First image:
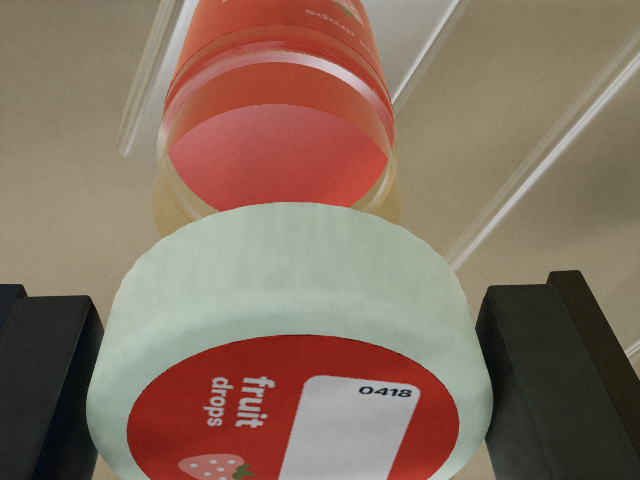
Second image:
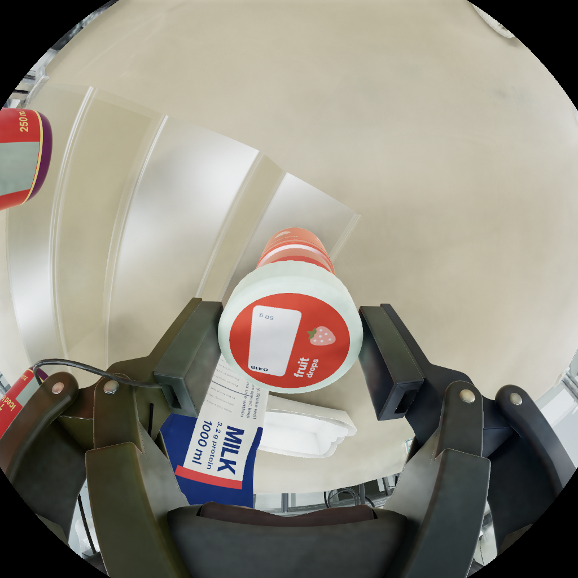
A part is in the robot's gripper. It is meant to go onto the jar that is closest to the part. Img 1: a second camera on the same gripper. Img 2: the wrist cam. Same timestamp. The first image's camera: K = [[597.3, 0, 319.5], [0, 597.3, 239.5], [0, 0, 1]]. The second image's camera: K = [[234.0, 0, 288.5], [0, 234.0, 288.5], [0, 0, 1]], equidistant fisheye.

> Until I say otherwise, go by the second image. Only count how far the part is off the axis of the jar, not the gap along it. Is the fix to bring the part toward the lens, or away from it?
Away from the lens, 2.7 mm.

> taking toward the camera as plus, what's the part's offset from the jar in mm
+2.7 mm

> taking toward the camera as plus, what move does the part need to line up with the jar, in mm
-2.7 mm

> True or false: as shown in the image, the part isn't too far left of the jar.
False

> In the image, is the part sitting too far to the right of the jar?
No

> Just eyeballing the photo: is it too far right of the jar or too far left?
It's too far left.
